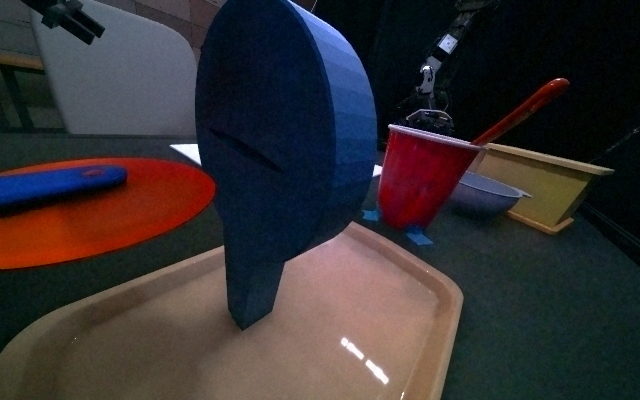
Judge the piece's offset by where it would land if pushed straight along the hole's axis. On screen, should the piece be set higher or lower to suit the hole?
higher

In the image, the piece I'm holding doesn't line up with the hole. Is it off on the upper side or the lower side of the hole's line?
lower

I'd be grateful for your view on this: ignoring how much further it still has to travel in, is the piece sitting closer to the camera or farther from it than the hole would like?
farther

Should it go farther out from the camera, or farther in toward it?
Farther in toward the camera, 14.5 mm.

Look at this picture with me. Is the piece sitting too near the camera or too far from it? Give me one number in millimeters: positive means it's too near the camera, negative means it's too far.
-14.5 mm

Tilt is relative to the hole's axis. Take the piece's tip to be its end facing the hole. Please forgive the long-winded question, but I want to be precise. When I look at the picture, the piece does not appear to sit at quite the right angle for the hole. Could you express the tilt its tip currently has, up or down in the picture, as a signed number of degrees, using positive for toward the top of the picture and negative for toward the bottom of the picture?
+3°

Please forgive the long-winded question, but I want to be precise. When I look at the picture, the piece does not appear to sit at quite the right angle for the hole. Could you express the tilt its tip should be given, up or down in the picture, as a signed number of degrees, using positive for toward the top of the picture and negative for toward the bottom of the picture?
-3°

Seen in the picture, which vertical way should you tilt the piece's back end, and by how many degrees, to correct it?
Up, 3°

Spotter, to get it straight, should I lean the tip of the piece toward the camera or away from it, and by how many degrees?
Away from the camera, 2°

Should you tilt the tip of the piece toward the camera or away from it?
away
